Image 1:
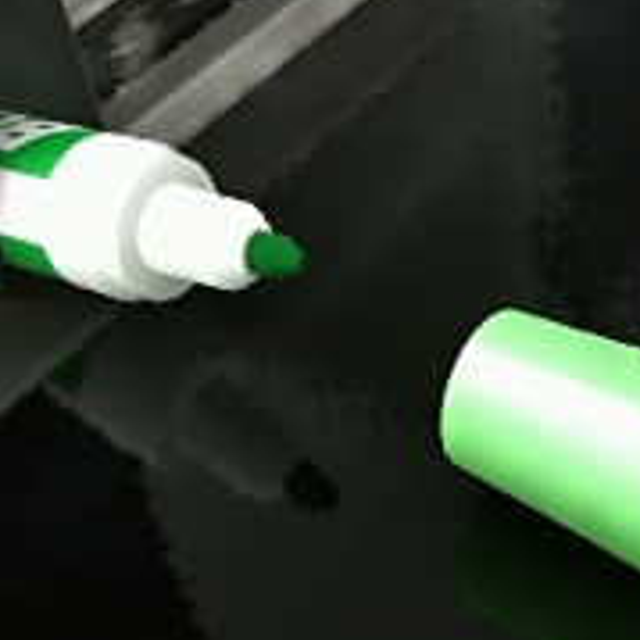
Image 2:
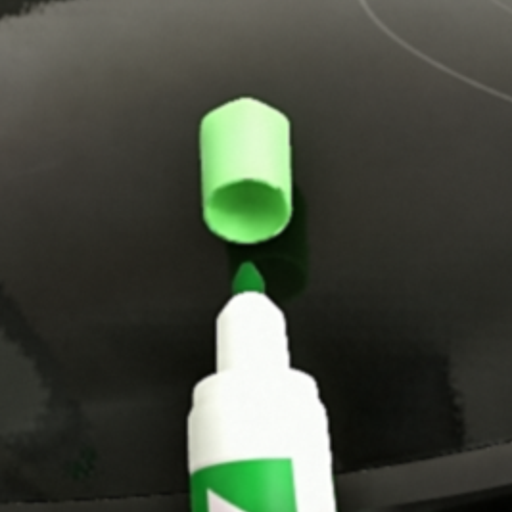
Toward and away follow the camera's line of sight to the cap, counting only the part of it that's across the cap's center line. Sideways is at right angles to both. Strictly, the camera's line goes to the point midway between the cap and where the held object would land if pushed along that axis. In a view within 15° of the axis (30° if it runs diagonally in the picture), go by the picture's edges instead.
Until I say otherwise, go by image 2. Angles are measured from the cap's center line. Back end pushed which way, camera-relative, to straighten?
Toward the camera.
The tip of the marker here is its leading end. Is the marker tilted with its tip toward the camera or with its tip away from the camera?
It's tilted 11° with its tip toward the camera.
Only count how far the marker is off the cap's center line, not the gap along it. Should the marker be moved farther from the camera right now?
Yes
